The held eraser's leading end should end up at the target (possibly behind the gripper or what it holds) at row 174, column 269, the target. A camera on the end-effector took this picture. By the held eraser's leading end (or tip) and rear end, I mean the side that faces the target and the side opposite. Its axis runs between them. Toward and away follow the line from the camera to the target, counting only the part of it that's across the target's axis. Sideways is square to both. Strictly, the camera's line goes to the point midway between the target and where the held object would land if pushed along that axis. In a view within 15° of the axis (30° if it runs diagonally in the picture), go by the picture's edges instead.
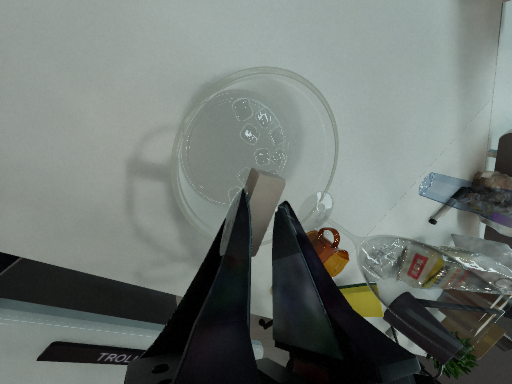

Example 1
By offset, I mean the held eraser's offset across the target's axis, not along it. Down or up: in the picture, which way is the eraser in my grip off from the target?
down

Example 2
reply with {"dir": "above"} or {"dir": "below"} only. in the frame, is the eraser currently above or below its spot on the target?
{"dir": "below"}

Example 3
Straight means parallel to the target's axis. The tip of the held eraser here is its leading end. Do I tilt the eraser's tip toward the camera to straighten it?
Yes.

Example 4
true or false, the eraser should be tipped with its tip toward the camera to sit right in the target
true

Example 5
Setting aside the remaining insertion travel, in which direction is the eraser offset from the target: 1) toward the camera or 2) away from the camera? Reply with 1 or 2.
1

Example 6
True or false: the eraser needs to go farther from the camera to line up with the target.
True
